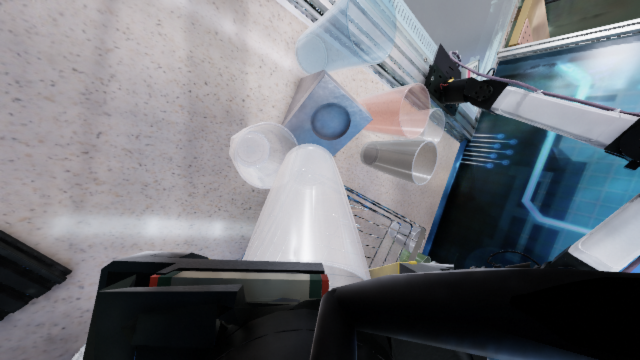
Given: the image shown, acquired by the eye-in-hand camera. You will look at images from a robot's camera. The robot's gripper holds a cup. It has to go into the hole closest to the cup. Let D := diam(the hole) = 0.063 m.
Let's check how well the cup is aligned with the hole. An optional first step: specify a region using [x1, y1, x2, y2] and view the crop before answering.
[180, 50, 470, 340]
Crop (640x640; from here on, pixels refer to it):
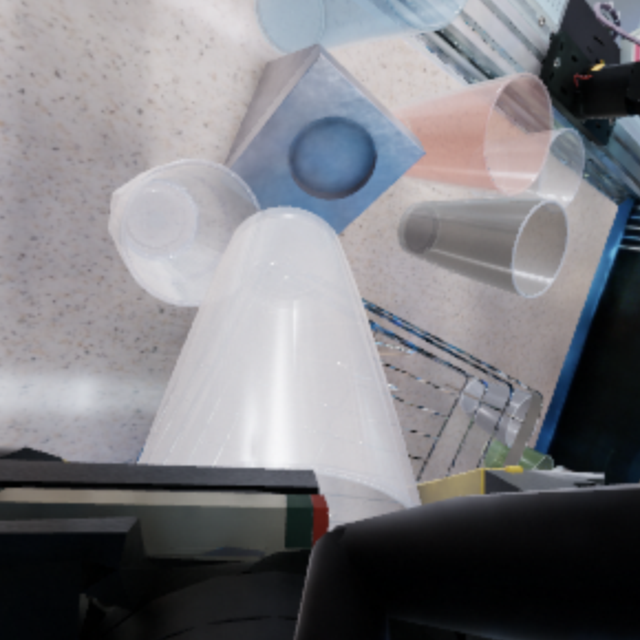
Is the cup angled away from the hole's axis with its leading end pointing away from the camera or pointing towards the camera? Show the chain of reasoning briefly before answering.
Leading end at (285, 255)
50 mm back along its center line: (283, 320)
If it were straight, that would be at (283, 325)
The difference has a component of 4.3 px towards the camera
At about 1.59 px/mm, that's 4.3 / 1.59 = 2.7 mm
Its rear end leans asin(2.7 / 50) = 3° that way, so its leading end points away from the camera
=> Away
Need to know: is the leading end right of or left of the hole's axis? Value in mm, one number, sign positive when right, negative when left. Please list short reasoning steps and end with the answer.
Leading end at (285, 255), hole at (332, 161)
Gap along the axis ≈ 108.5 mm
Pushed straight in, it lands at (289, 162)
Its miss has a component of 42.6 px left
Scale that way ≈ 1.41 px/mm
Offset = 42.6 / 1.41 = 30.2 mm
=> -30.2
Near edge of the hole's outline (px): (331, 116)
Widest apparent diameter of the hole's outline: 89 px
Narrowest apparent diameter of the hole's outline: 83 px
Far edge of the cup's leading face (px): (289, 298)
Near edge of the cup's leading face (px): (281, 205)
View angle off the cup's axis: 35 degrees
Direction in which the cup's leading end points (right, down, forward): [-0.02, -0.62, 0.78]
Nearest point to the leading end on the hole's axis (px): (343, 254)
